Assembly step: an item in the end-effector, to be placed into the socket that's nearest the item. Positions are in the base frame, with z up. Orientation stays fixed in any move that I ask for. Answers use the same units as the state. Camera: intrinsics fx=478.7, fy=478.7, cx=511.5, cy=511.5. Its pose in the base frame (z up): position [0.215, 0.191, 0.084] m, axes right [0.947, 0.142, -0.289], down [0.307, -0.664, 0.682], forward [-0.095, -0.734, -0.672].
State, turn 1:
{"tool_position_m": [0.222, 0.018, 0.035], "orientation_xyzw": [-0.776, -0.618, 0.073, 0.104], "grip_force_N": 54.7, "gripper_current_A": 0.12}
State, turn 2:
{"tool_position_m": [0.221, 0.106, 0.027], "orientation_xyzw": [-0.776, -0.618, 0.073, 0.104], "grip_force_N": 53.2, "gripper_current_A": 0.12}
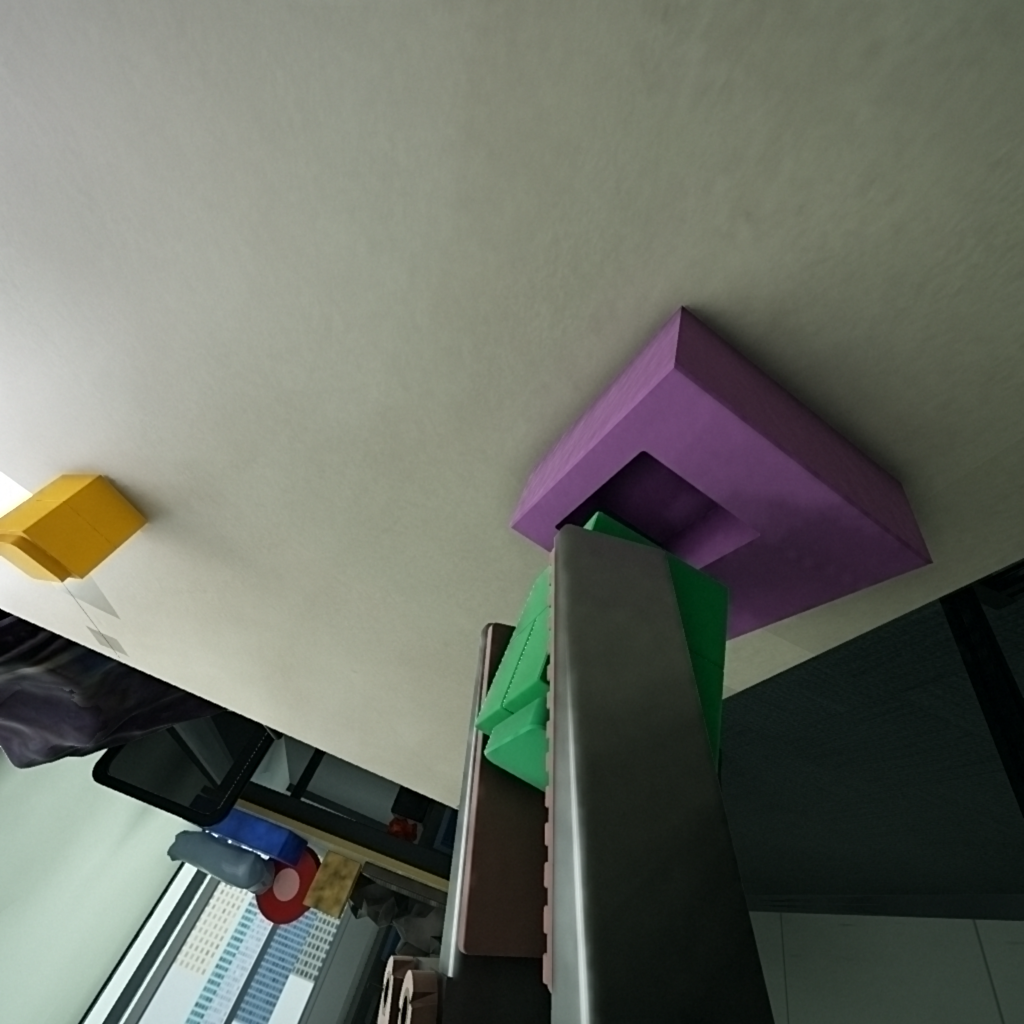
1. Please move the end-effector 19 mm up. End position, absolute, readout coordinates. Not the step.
[0.221, 0.106, 0.046]

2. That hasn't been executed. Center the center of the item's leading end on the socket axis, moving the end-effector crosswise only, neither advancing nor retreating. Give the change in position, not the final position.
[0.003, 0.006, 0.000]

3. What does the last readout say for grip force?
53.2 N

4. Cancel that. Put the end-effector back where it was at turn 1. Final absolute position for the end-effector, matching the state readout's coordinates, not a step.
[0.222, 0.018, 0.035]
